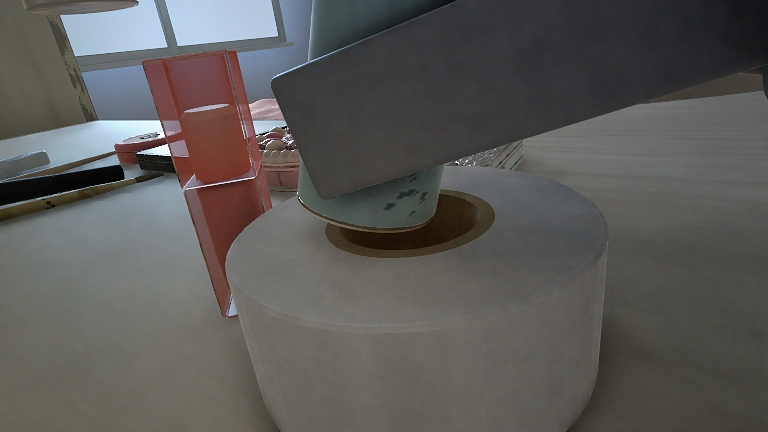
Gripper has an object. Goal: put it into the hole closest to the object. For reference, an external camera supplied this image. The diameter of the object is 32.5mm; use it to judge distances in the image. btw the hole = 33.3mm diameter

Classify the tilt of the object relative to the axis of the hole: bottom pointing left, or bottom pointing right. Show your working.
Bottom at (366, 205)
30 mm back along its center line: (385, 73)
If it were straight, that would be at (346, 73)
The difference has a component of 38.1 px right
At about 4.74 px/mm, that's 38.1 / 4.74 = 8.0 mm
Its top leans asin(8.0 / 30) = 15° that way, so its bottom points left
Final answer: left

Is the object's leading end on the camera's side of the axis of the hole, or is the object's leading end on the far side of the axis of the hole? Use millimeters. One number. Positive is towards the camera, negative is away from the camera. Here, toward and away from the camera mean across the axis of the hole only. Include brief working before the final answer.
Bottom at (366, 205), hole at (408, 217)
Gap along the axis ≈ 4.2 mm
Pushed straight in, it lands at (368, 221)
Its miss has a component of 1.3 px away from the camera
Scale that way ≈ 1.61 px/mm
Offset = 1.3 / 1.61 = 0.8 mm
Final answer: -0.8

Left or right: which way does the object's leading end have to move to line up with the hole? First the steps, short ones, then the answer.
Bottom at (366, 205), hole at (408, 217)
Gap along the axis ≈ 4.2 mm
Pushed straight in, it lands at (368, 221)
Its miss has a component of 39.9 px left
Scale that way ≈ 4.18 px/mm
Offset = 39.9 / 4.18 = 9.5 mm
Final answer: right
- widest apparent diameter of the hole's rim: 141 px
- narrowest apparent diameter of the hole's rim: 55 px
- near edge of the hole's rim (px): (416, 248)
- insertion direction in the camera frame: [0.12, 0.92, 0.38]
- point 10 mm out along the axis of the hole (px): (404, 177)
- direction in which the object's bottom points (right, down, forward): [-0.15, 0.92, 0.37]
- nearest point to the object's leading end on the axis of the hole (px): (406, 201)
